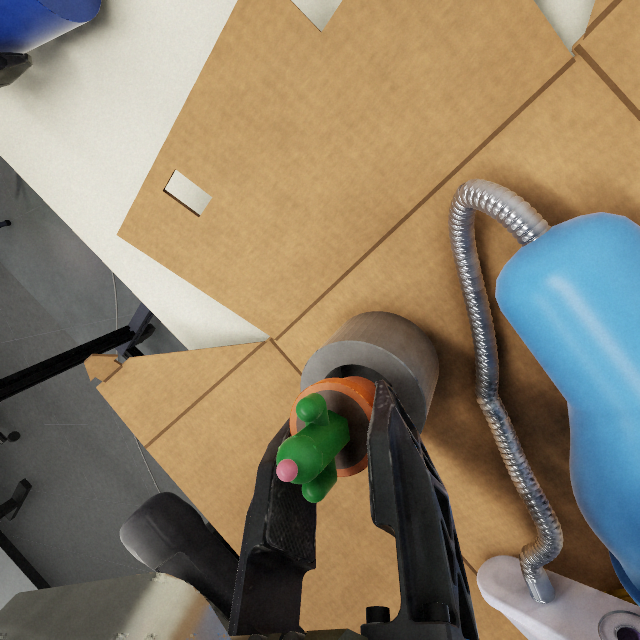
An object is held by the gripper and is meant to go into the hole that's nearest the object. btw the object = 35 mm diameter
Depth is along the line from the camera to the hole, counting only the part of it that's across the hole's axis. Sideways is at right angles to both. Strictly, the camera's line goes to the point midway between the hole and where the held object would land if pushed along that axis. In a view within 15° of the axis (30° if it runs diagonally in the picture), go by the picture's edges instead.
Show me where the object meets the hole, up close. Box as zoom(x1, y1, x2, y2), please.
zoom(210, 290, 520, 600)
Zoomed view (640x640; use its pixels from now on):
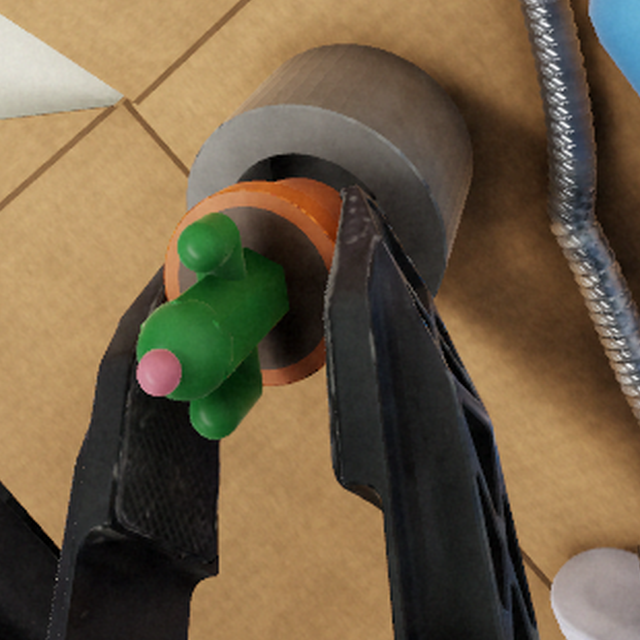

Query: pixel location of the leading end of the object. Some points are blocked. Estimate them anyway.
[303, 241]

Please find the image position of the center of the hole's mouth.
[307, 231]

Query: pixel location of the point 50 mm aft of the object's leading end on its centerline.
[200, 334]

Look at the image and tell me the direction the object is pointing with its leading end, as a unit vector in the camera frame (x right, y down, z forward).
[0.40, -0.07, 0.91]

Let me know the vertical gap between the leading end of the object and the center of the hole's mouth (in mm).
4.2 mm

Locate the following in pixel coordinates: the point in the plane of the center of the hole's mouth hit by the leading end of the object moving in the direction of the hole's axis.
[309, 231]

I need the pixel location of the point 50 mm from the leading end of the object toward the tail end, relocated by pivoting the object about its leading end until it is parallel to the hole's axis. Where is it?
[200, 415]

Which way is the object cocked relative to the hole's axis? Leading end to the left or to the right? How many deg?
right, 7°

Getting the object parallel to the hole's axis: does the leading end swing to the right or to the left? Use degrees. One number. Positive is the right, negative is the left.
-7

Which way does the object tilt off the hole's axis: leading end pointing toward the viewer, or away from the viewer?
away

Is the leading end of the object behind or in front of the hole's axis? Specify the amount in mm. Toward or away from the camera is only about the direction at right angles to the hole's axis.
in front, 0.3 mm
